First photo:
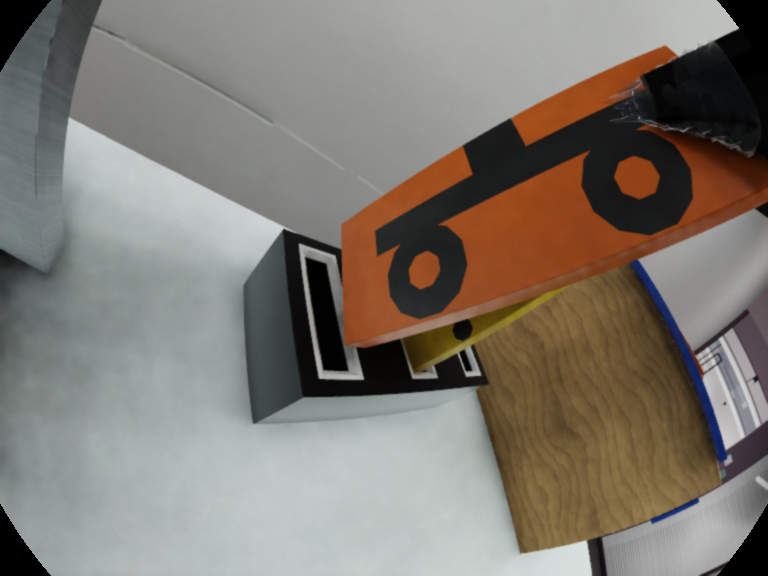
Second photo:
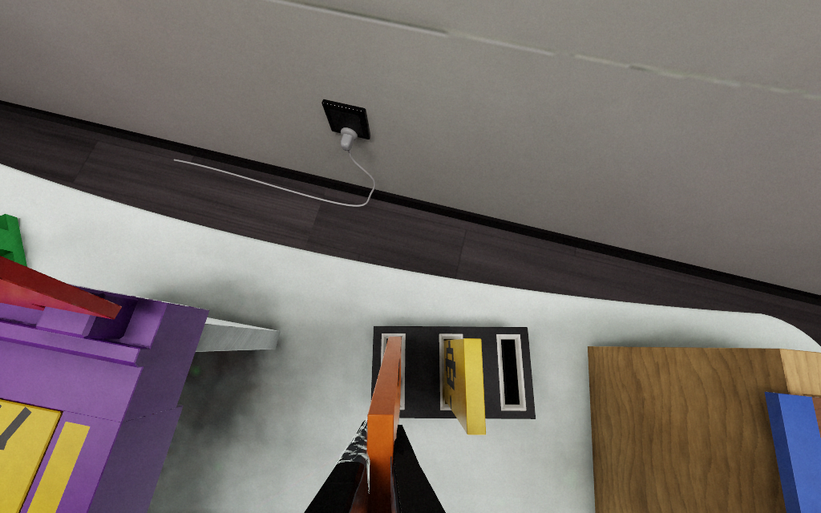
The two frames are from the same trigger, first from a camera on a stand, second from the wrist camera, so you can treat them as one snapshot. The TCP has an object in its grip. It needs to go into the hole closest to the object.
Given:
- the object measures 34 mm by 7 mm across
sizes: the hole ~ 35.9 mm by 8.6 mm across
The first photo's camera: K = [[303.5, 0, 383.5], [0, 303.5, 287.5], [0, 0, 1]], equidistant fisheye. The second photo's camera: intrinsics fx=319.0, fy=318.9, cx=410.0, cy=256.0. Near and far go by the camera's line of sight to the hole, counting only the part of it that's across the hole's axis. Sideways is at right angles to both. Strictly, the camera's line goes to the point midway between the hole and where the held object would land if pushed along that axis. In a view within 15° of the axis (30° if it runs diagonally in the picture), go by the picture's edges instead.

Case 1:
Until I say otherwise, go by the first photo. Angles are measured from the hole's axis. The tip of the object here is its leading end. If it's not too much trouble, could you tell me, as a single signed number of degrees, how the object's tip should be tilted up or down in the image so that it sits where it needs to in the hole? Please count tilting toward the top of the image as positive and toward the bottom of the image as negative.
-10°
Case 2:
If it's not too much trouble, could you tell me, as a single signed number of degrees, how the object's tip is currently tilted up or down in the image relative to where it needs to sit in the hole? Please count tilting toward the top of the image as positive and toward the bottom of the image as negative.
+10°
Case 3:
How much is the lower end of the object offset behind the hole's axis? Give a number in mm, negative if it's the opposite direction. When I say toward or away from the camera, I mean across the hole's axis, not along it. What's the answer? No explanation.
2.5
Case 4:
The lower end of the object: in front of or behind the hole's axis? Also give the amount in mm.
Behind, 2.5 mm
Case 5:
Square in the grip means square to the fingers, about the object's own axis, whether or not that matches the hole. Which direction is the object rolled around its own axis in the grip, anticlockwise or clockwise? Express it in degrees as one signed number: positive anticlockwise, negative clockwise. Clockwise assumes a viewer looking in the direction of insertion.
-1
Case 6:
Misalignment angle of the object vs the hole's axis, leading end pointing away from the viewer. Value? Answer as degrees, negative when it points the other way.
9
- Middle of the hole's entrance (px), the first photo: (327, 307)
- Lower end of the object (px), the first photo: (351, 282)
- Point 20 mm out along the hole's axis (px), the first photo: (376, 265)
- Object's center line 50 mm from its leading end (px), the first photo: (537, 192)
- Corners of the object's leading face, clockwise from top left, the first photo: (340, 223), (358, 232), (365, 348), (343, 345)
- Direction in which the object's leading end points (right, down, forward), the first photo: [-0.72, 0.31, 0.62]
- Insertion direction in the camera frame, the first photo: [-0.67, 0.53, 0.52]
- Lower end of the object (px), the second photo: (394, 367)
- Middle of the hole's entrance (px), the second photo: (392, 370)
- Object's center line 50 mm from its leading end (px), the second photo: (389, 408)
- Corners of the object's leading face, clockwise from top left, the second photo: (388, 336), (401, 336), (400, 399), (387, 398)
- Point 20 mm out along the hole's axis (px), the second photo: (390, 373)
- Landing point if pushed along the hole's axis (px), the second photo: (395, 366)
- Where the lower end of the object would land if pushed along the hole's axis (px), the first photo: (330, 301)
